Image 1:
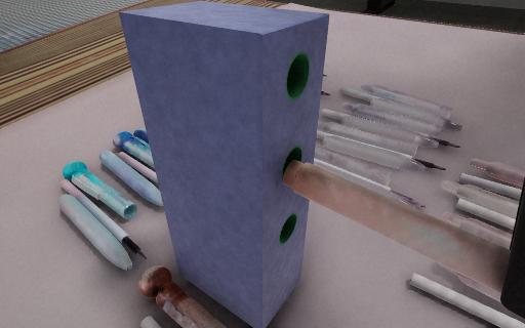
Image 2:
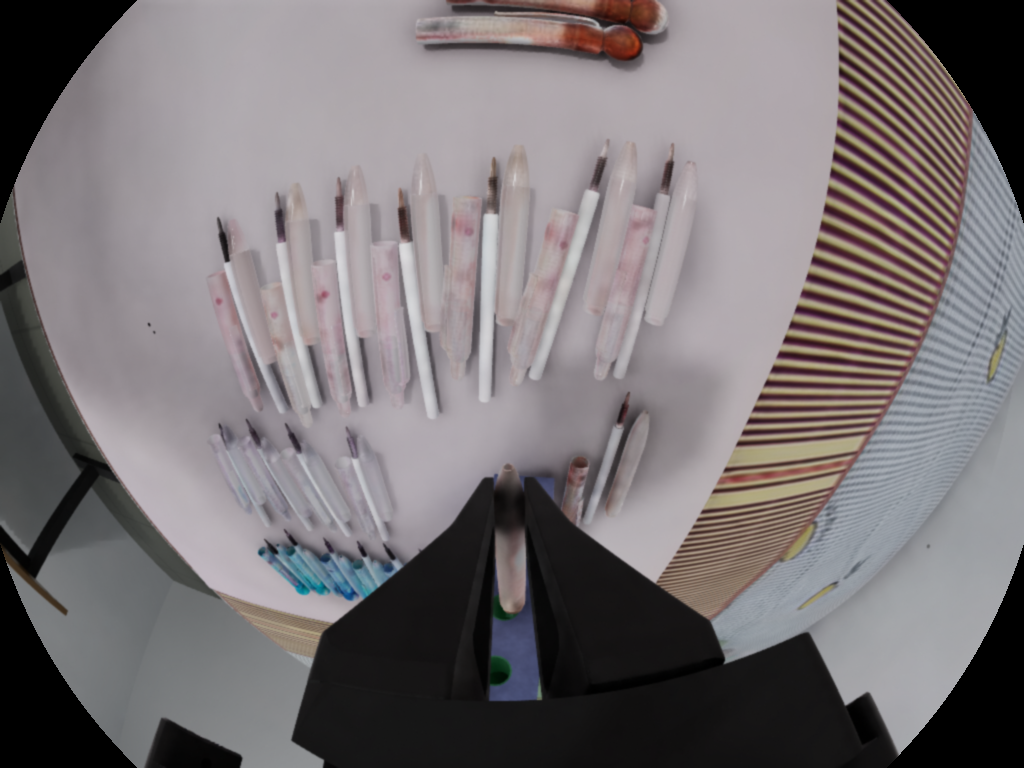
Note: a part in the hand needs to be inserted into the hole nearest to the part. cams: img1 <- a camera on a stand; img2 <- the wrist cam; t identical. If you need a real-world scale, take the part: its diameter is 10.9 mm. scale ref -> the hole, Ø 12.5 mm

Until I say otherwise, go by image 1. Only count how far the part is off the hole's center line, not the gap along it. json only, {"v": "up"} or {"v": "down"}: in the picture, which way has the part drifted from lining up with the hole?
{"v": "down"}
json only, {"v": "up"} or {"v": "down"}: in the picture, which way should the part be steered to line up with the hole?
{"v": "up"}
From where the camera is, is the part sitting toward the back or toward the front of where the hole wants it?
front
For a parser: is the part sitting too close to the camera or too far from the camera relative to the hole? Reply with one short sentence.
It is too close to the camera.
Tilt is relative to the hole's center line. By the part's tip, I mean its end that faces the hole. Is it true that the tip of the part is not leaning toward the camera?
No
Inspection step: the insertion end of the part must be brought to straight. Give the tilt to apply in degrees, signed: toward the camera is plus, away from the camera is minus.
-3°
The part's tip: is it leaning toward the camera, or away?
toward
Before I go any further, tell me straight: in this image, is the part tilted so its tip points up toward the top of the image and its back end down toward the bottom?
Yes
